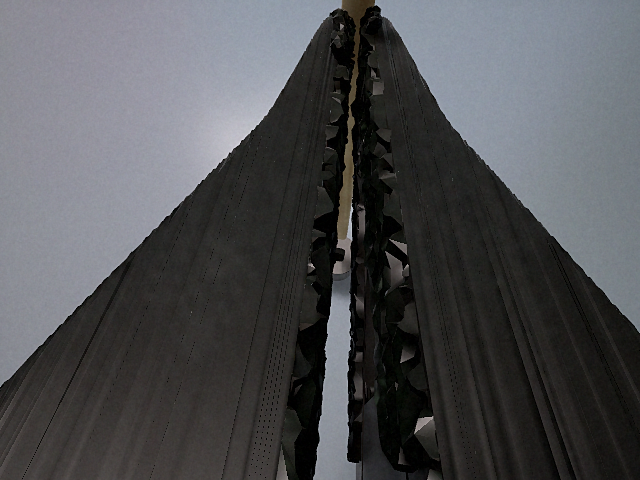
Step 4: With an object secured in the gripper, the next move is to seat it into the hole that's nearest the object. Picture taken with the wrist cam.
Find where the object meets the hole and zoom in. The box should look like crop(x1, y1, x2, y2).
crop(290, 200, 390, 300)
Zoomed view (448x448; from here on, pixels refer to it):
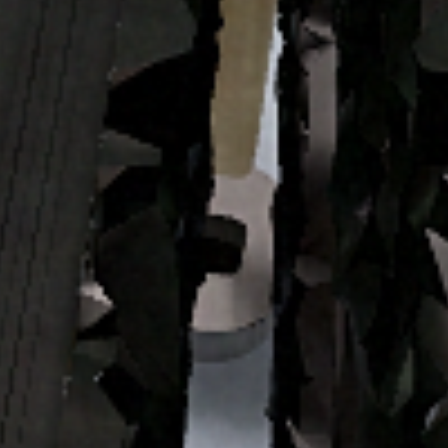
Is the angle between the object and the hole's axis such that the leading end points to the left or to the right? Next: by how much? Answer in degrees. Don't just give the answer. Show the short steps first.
Leading end at [226, 148]
50 mm back along its center line: [234, 39]
If it were straight, that would be at [241, 36]
The difference has a component of 6.8 px to the left
At about 10.58 px/mm, that's 6.8 / 10.58 = 0.6 mm
Its top leans asin(0.6 / 50) = 1° that way, so its leading end points to the right
Answer: 1° right
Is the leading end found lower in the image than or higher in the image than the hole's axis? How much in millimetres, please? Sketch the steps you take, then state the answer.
Leading end at [226, 148], hole at [215, 243]
Gap along the axis ≈ 32.9 mm
Pushed straight in, it lands at [219, 200]
Its miss has a component of 43.3 px toward the top of the picture
Scale that way ≈ 7.45 px/mm
Offset = 43.3 / 7.45 = 5.8 mm
Answer: 5.8 mm higher
